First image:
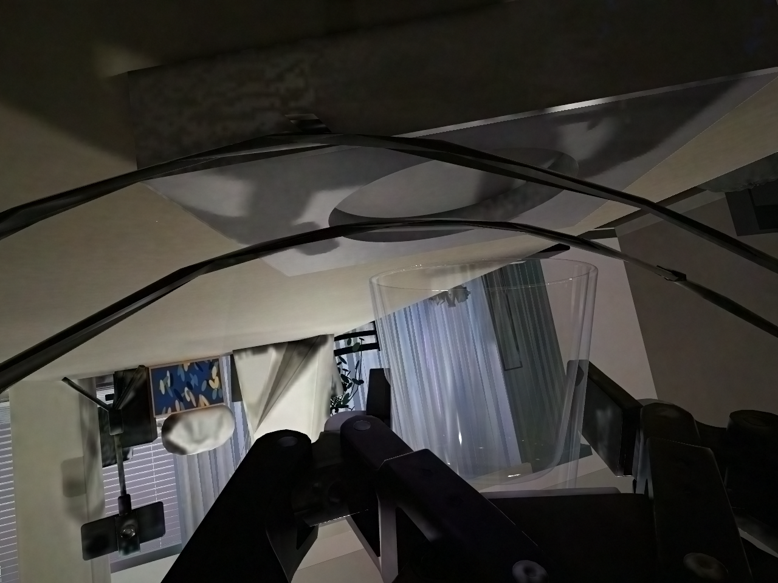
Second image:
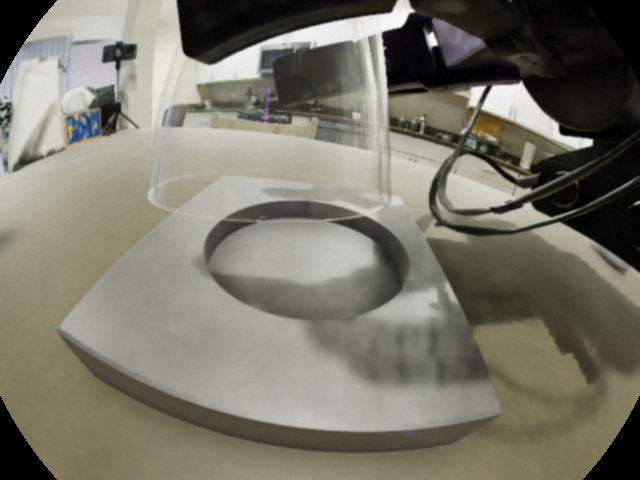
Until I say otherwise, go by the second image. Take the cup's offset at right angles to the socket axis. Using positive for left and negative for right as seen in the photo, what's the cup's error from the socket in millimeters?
+15 mm

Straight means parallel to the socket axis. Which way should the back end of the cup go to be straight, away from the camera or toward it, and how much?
Toward the camera, 9 degrees.

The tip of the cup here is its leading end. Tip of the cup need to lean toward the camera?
No

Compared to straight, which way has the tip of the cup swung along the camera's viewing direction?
Toward the camera

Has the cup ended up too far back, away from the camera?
No
